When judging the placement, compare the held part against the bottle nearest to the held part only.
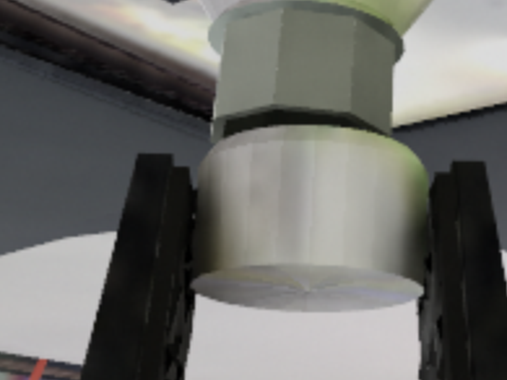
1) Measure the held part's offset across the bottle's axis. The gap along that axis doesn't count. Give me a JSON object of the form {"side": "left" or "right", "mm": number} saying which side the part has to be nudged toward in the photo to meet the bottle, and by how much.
{"side": "left", "mm": 2}
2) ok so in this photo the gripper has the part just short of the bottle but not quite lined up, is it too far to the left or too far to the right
too far to the right
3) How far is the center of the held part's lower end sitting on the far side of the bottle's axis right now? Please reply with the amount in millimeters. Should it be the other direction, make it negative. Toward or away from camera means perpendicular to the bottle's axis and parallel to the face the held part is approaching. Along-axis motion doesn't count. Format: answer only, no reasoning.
1
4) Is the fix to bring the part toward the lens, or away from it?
Toward the lens, 1 mm.
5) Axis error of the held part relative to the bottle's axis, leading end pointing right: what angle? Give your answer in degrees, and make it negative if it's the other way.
-1
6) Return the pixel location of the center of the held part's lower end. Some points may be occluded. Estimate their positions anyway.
(315, 159)
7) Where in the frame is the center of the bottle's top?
(300, 138)
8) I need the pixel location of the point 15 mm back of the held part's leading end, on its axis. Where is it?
(308, 278)
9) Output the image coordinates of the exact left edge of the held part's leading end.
(203, 155)
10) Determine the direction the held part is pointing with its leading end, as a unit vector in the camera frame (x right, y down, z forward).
[0.00, -0.90, 0.44]
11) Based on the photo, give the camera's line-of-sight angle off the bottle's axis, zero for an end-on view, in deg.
70 degrees
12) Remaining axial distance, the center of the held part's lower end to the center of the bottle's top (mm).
2 mm
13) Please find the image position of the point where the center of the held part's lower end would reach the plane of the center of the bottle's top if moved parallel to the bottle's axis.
(316, 143)
